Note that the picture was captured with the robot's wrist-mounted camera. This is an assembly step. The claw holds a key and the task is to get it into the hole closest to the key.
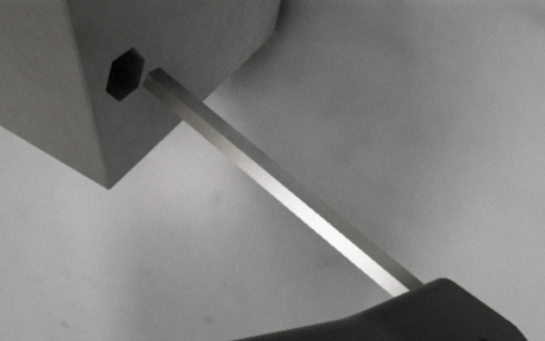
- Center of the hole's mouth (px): (126, 75)
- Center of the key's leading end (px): (154, 79)
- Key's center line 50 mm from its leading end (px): (373, 261)
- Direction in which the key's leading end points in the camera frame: [-0.76, -0.63, 0.18]
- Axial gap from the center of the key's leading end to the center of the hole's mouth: 6.0 mm
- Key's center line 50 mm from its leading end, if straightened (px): (398, 222)

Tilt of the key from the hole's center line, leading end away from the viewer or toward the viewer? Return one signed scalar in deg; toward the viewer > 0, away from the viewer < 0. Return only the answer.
-10

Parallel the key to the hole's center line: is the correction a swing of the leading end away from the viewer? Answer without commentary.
No

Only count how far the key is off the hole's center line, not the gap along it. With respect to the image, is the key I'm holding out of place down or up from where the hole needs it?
up

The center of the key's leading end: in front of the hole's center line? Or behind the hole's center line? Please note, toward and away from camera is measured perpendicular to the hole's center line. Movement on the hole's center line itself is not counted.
In front

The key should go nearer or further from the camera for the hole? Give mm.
Further, 1.9 mm.

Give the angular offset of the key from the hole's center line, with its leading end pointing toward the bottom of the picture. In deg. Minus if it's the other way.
-9

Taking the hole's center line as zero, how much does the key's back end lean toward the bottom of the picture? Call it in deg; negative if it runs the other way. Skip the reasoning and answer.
9
